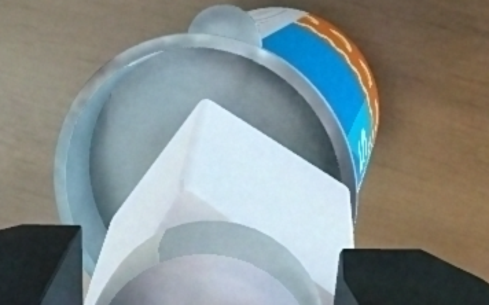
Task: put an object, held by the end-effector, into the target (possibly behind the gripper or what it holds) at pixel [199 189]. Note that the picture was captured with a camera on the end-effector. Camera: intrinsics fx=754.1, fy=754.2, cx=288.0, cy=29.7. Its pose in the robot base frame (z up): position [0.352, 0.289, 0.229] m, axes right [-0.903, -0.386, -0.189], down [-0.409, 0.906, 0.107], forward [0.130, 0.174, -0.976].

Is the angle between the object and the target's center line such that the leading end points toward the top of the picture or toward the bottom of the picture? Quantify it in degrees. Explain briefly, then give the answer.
Leading end at (233, 207)
30 mm back along its center line: (222, 255)
If it were straight, that would be at (185, 270)
The difference has a component of 16.1 px toward the top of the picture
At about 5.96 px/mm, that's 16.1 / 5.96 = 2.7 mm
Its rear end leans asin(2.7 / 30) = 5° that way, so its leading end points toward the bottom of the picture
So: 5° down
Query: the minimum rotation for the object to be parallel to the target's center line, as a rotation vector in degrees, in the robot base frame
[-9, 9, 0]
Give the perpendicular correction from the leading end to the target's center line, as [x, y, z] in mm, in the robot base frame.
[8.9, 2.8, 0.0]
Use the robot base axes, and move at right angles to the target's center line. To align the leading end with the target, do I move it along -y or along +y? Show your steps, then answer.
Move right ≈ -9.3 mm, along [-0.92, -0.39, 0.00]
Move toward the bottom of the picture ≈ -0.9 mm, along [-0.39, 0.92, 0.00]
y: -9.3 × -0.39 + -0.9 × 0.92 = 2.8 mm
So: +y
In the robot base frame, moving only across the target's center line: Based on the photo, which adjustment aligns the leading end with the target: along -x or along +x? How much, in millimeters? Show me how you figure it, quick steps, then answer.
Move right ≈ -9.3 mm, along [-0.92, -0.39, 0.00]
Move toward the bottom of the picture ≈ -0.9 mm, along [-0.39, 0.92, 0.00]
x: -9.3 × -0.92 + -0.9 × -0.39 = 8.9 mm
So: 8.9 mm +x
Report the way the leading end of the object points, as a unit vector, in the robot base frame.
[0.15, 0.16, -0.97]
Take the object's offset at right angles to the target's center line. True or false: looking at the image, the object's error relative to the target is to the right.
True
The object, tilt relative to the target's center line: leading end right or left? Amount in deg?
12° left
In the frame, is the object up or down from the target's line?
It's down from the line in the frame.
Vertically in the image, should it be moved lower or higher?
Higher
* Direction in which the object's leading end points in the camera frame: [-0.02, -0.02, 1.00]
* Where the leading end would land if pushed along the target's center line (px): (242, 196)
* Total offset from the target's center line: 9.4 mm
